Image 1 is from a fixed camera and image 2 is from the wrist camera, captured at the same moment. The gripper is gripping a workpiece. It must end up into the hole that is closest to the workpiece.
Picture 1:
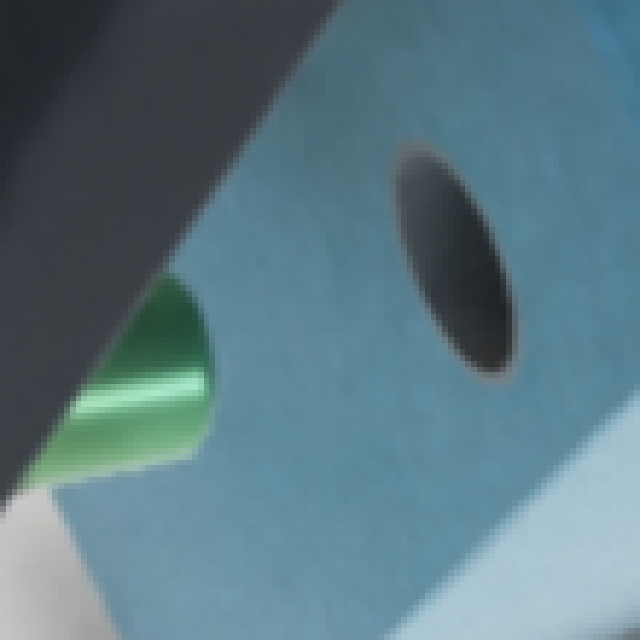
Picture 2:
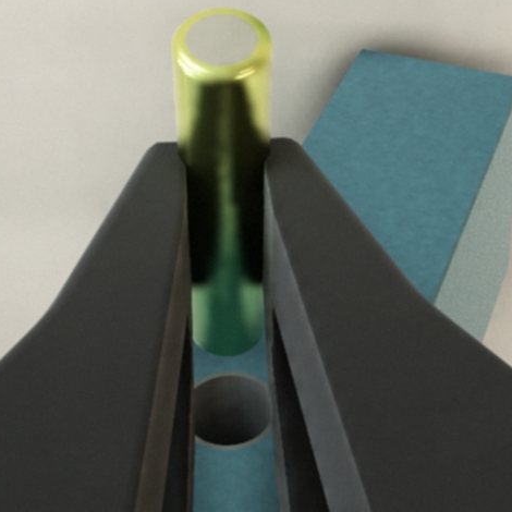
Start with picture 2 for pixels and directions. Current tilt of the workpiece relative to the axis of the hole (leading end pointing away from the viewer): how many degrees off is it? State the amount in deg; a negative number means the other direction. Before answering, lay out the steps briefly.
Leading end at (227, 328)
30 mm back along its center line: (223, 135)
If it were straight, that would be at (213, 75)
The difference has a component of 50.3 px toward the viewer
At about 6.54 px/mm, that's 50.3 / 6.54 = 7.7 mm
Its rear end leans asin(7.7 / 30) = 15° that way, so its leading end points away from the viewer
=> 15

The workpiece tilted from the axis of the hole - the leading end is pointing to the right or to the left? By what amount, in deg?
Left, 1°

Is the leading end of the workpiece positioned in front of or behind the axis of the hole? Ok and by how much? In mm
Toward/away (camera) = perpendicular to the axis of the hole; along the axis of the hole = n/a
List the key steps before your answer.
Picture 2: leading end at (227, 328), hole at (228, 409)
Picture 1: leading end at (190, 355), hole at (454, 263)
Let g be the gap along the axis, d the offset away from picture 2's camera, and s the offset to the right in picture 2
s ≈ 0.4 mm
In picture 2 it looks 7.7 mm out along the axis: 0.68 g + 0.74 d = 7.7
In picture 1 it looks 11.0 mm out along the axis: 0.93 g + 0.29 d + 0.22 s = 11.0
Solving: g = 11.9 mm, d = -0.5 mm
=> In front, 0.5 mm

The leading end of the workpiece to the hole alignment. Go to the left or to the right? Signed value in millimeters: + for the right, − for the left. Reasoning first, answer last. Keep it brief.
Leading end at (227, 328), hole at (228, 409)
Gap along the axis ≈ 11.8 mm
Pushed straight in, it lands at (232, 412)
Its miss has a component of 4.0 px to the right
Scale that way ≈ 9.55 px/mm
Offset = 4.0 / 9.55 = 0.4 mm
=> -0.4
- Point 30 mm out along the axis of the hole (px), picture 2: (214, 179)
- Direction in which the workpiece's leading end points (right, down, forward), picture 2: [0.00, 0.73, 0.69]
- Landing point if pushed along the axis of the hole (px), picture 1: (450, 249)

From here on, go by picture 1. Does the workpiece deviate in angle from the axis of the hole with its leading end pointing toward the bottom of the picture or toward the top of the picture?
Down
